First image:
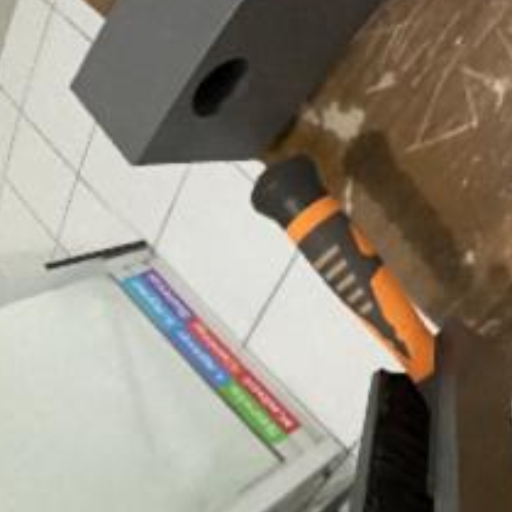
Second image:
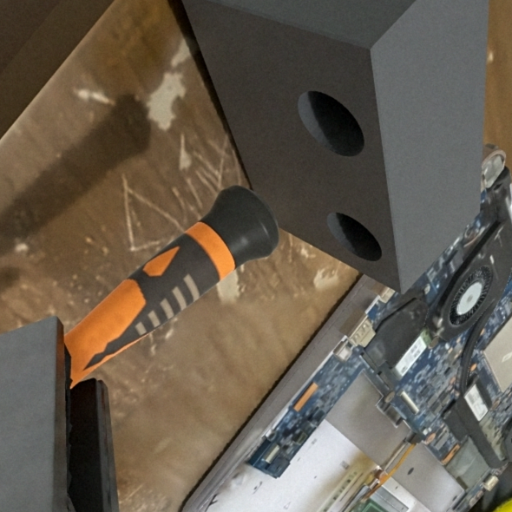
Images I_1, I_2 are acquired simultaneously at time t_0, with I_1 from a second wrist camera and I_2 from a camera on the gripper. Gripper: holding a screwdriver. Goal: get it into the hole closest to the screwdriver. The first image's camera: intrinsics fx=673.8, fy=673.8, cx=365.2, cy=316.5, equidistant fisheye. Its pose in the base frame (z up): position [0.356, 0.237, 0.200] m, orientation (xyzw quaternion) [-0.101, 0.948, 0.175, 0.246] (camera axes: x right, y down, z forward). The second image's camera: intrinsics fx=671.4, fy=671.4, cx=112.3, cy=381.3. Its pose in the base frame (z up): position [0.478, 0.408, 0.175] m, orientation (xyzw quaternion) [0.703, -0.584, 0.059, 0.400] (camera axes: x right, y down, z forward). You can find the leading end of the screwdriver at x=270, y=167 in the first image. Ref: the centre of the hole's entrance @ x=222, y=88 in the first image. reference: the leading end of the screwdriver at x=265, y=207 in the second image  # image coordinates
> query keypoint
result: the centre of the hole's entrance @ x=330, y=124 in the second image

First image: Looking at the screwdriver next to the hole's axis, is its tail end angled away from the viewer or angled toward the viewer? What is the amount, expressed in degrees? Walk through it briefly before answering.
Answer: If it were straight, the screwdriver would be seen about 66° from end-on
It's seen about 75° from end-on
Its tail end leans 75 - 66 = 9° away from the viewer, so its leading end points toward the viewer
=> away, 9°
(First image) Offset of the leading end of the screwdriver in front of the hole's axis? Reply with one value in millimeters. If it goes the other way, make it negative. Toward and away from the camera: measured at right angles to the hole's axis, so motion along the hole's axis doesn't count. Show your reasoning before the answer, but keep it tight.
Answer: The first image: leading end at x=270, y=167, hole at x=222, y=88
The second image: leading end at x=265, y=207, hole at x=330, y=124
Let g be the gap along the axis, d the offset away from the first image's camera, and s the offset to the right in the first image
s ≈ -5.3 mm
In the first image it looks 23.9 mm out along the axis: 0.86 g + 0.52 d + 0.01 s = 23.9
In the second image it looks 2.5 mm across the axis (right is positive): -0.97 d + 0.23 s = 2.5
Solving: g = 30.2 mm, d = -3.8 mm
=> 3.8
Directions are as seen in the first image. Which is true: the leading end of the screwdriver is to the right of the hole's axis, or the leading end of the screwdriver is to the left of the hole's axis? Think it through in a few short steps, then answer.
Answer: Leading end at x=270, y=167, hole at x=222, y=88
Gap along the axis ≈ 30.2 mm
Pushed straight in, it lands at x=204, y=95
Its miss has a component of 18.8 px to the left
Scale that way ≈ 3.56 px/mm
Offset = 18.8 / 3.56 = 5.3 mm
=> left
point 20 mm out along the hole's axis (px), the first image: x=265, y=133
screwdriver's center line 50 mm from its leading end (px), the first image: x=390, y=315
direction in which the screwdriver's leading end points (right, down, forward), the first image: [-0.62, -0.78, 0.01]
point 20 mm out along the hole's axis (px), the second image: x=278, y=179
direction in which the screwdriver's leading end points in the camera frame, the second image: [0.79, -0.62, 0.06]
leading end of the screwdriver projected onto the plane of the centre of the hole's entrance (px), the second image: x=345, y=122
